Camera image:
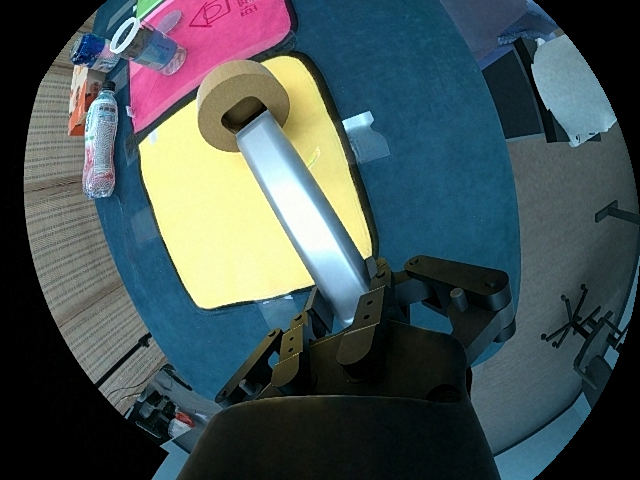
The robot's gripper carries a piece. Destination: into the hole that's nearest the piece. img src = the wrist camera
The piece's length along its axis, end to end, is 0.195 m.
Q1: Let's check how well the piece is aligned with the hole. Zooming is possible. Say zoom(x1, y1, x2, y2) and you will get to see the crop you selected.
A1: zoom(160, 20, 380, 240)
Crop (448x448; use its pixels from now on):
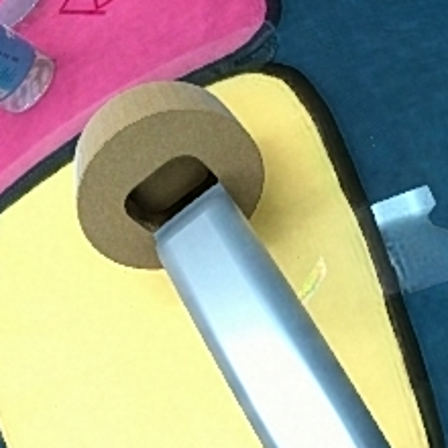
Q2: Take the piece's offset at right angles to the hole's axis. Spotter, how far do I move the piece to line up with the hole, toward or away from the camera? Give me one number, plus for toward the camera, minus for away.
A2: +6.9 mm
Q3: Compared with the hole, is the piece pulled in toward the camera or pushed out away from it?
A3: Pushed out
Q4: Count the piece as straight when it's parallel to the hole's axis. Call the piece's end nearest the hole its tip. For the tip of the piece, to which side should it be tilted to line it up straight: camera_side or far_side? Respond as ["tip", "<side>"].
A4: ["tip", "far_side"]
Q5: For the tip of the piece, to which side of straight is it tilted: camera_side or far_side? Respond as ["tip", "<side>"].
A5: ["tip", "camera_side"]
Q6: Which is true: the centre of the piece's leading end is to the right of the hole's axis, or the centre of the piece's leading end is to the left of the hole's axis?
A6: right
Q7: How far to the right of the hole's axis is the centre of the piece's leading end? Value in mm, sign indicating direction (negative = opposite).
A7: 3.0
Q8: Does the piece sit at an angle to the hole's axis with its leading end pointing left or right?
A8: left
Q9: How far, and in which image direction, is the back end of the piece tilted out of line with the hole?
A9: 6° to the right
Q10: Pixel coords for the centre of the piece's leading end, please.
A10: [185, 207]
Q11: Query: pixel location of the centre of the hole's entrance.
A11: [172, 196]
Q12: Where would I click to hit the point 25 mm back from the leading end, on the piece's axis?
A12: [209, 247]
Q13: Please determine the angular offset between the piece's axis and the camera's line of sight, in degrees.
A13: 51
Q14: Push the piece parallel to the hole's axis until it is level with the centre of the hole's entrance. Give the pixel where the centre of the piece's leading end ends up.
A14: [184, 205]
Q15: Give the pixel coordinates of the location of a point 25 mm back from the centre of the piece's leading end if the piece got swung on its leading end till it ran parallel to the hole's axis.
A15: [198, 238]
